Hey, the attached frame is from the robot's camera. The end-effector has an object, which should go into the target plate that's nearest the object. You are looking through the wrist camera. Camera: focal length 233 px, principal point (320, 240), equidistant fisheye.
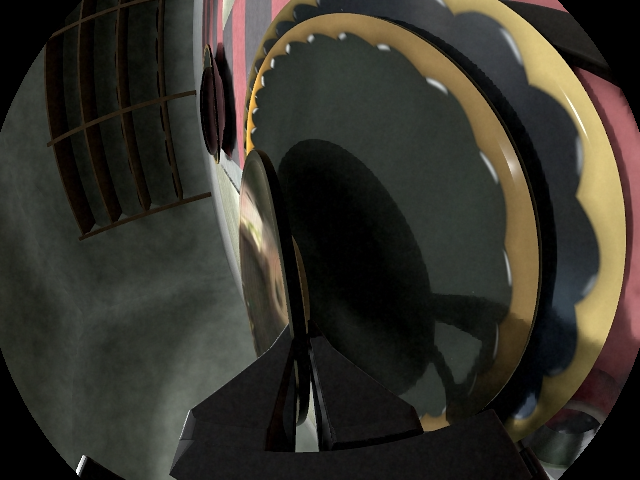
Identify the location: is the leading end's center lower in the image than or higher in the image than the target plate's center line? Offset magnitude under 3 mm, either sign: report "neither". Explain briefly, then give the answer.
Leading end at (288, 286), target plate at (303, 249)
Gap along the axis ≈ 13.6 mm
Pushed straight in, it lands at (302, 280)
Its miss has a component of 28.8 px toward the bottom of the picture
Scale that way ≈ 1.25 px/mm
Offset = 28.8 / 1.25 = 23.0 mm
=> Lower

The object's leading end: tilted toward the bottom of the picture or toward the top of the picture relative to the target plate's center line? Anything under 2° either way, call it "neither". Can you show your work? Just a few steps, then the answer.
Leading end at (288, 286)
30 mm back along its center line: (253, 290)
If it were straight, that would be at (254, 298)
The difference has a component of 8.0 px toward the top of the picture
At about 1.23 px/mm, that's 8.0 / 1.23 = 6.5 mm
Its back end leans asin(6.5 / 30) = 13° that way, so its leading end points toward the bottom of the picture
=> Down

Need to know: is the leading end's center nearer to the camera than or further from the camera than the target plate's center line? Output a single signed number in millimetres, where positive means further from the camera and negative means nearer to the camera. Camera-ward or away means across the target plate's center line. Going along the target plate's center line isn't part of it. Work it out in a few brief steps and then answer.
Leading end at (288, 286), target plate at (303, 249)
Gap along the axis ≈ 13.6 mm
Pushed straight in, it lands at (302, 280)
Its miss has a component of 11.6 px further from the camera
Scale that way ≈ 0.4 px/mm
Offset = 11.6 / 0.4 = 29.0 mm
=> 29.0
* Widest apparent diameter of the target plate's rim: 404 px
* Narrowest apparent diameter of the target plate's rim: 234 px
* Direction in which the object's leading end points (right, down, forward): [0.91, -0.07, 0.41]
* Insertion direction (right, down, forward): [0.86, -0.28, 0.42]
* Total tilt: 13°
